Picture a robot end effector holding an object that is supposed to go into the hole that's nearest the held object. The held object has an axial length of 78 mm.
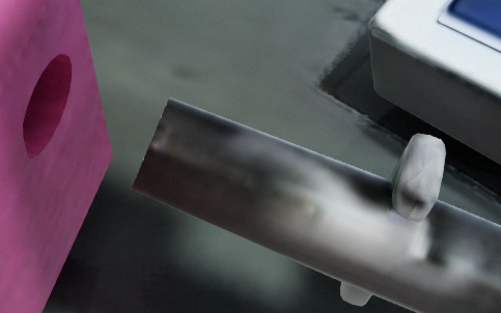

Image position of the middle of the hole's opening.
(47, 106)
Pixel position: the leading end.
(148, 142)
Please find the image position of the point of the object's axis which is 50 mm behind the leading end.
(465, 271)
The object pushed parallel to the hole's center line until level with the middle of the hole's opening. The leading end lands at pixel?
(46, 106)
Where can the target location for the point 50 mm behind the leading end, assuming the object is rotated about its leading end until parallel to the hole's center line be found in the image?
(487, 263)
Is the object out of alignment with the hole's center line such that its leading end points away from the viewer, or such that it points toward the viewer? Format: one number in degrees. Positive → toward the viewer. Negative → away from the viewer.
+8
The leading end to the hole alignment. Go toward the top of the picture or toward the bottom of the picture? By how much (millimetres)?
0 mm
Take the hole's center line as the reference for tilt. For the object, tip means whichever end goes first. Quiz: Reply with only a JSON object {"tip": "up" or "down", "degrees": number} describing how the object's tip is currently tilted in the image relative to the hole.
{"tip": "up", "degrees": 3}
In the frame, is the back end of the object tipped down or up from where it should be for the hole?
down
